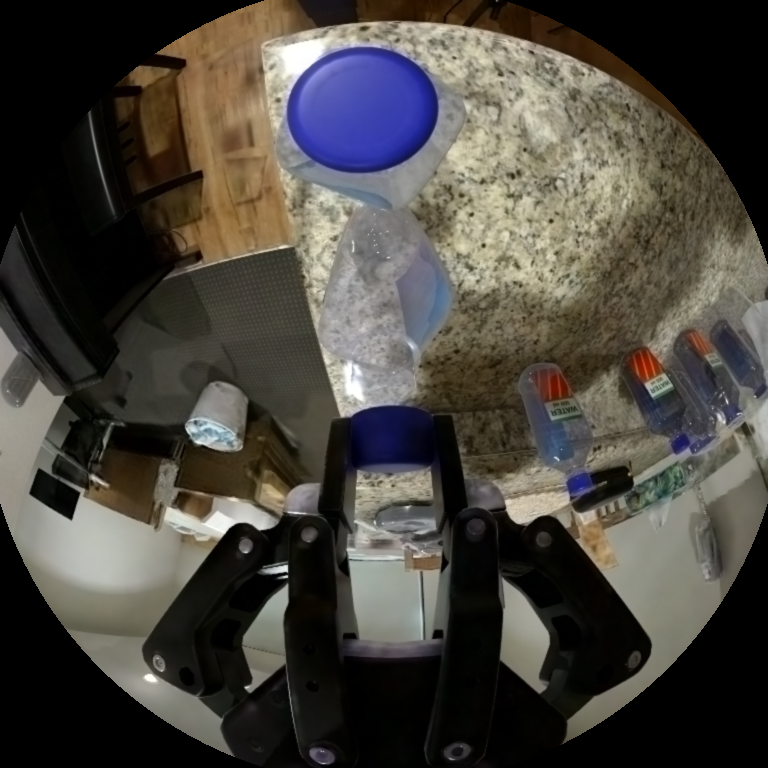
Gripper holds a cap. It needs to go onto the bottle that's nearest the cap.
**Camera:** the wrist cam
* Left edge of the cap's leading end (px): (349, 420)
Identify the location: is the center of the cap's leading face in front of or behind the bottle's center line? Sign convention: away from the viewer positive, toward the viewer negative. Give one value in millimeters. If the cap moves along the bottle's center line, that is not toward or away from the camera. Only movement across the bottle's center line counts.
4.4
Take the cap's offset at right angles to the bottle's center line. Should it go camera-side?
Yes.
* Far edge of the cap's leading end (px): (391, 431)
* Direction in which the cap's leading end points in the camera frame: [-0.02, -0.90, 0.43]
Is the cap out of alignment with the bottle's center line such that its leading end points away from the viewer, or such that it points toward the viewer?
Toward
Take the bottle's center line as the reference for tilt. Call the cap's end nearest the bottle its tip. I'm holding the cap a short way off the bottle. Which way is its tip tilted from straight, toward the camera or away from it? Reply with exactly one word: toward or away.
toward
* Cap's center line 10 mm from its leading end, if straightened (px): (392, 443)
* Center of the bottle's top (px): (383, 386)
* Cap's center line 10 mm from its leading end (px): (392, 446)
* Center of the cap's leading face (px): (391, 419)
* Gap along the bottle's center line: 12.7 mm
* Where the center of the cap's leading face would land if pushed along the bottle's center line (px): (390, 393)
